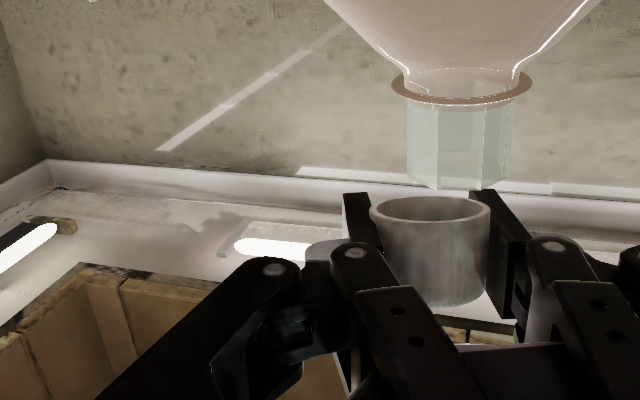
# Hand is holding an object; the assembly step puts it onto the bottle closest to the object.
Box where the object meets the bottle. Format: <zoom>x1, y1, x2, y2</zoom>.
<zoom>280, 70, 580, 370</zoom>
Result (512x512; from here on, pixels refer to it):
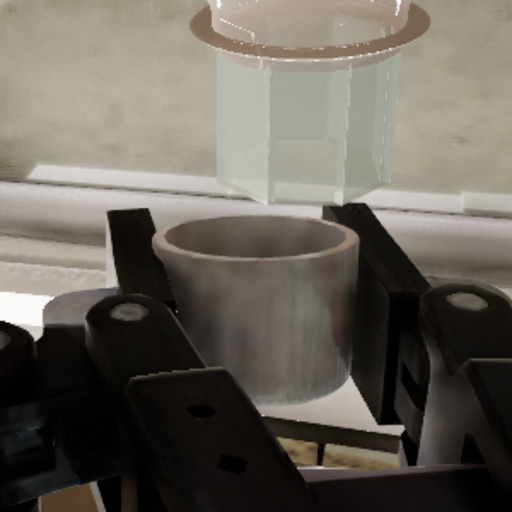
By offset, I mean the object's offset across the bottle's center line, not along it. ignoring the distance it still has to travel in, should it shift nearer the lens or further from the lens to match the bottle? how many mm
further from the lens, 1.8 mm
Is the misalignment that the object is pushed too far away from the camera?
No
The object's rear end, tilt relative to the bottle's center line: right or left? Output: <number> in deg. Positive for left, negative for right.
0
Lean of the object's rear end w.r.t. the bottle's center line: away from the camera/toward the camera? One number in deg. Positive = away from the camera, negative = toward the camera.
-15
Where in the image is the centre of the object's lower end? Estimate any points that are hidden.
[253, 233]
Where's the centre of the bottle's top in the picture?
[299, 167]
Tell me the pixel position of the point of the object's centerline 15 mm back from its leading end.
[252, 323]
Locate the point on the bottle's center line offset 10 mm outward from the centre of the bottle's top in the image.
[297, 225]
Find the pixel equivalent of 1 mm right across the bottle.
6.7
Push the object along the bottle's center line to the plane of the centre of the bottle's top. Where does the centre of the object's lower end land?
[254, 172]
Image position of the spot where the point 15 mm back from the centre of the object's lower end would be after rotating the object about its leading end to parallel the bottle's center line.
[252, 313]
